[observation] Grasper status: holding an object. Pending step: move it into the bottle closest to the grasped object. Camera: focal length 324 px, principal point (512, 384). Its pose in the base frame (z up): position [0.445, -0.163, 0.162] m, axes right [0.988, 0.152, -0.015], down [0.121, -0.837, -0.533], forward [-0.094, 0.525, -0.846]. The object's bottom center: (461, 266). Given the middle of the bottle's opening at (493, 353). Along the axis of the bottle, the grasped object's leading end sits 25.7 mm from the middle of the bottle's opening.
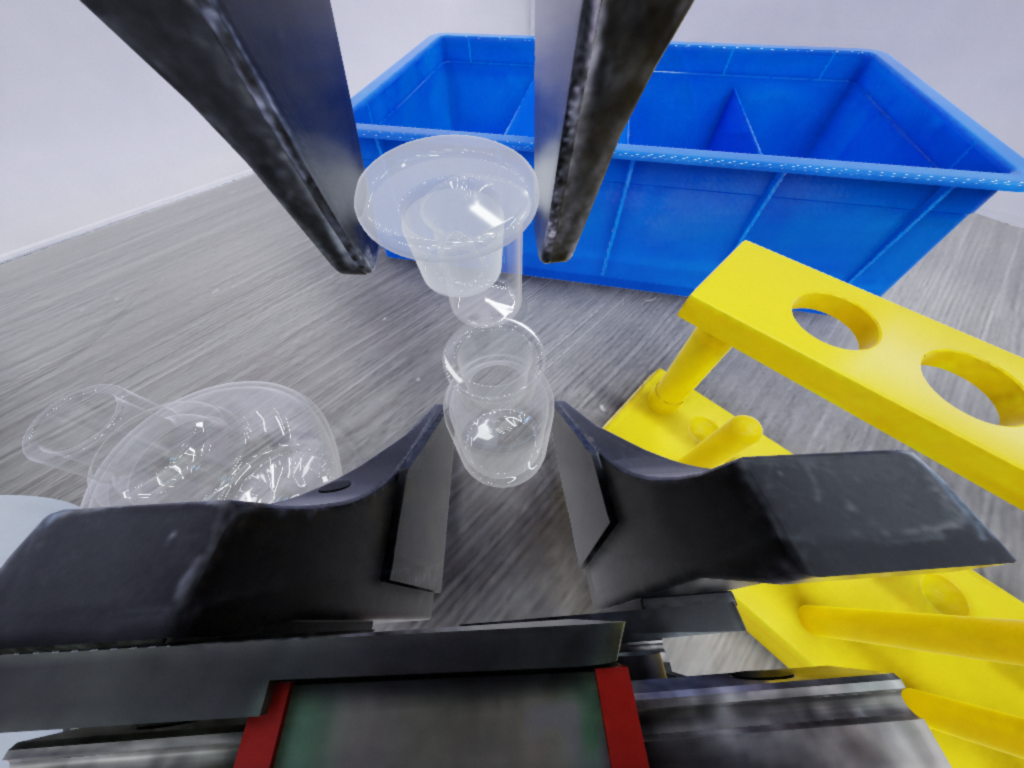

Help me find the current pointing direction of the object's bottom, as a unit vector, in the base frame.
[-0.03, 0.09, -1.00]
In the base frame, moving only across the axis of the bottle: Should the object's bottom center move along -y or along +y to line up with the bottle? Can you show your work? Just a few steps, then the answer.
Move right ≈ 5.7 mm, along [0.95, 0.30, 0.00]
Move farther from the camera ≈ -10.6 mm, along [-0.30, 0.95, 0.00]
y: 5.7 × 0.3 + -10.6 × 0.95 = -8.4 mm
=> -y
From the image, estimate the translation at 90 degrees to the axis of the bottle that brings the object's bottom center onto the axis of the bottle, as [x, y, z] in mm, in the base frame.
[8.6, -8.4, 0.0]
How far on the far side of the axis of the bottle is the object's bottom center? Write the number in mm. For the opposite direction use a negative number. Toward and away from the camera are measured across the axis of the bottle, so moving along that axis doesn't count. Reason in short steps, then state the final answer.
Bottom at (461, 266), bottle at (493, 353)
Gap along the axis ≈ 25.7 mm
Pushed straight in, it lands at (473, 331)
Its miss has a component of 25.1 px farther from the camera
Scale that way ≈ 2.36 px/mm
Offset = 25.1 / 2.36 = 10.6 mm
=> 10.6
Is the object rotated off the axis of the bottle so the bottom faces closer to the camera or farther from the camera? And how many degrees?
5° farther
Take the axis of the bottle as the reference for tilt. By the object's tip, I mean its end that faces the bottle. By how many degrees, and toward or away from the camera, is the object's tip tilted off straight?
5 degrees, away from the camera.
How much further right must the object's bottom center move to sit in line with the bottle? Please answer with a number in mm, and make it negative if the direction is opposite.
5.7
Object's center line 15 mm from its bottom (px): (452, 215)
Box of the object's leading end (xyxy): [421, 239, 501, 297]
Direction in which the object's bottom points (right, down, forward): [0.00, 0.46, 0.89]
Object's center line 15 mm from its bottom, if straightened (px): (452, 212)
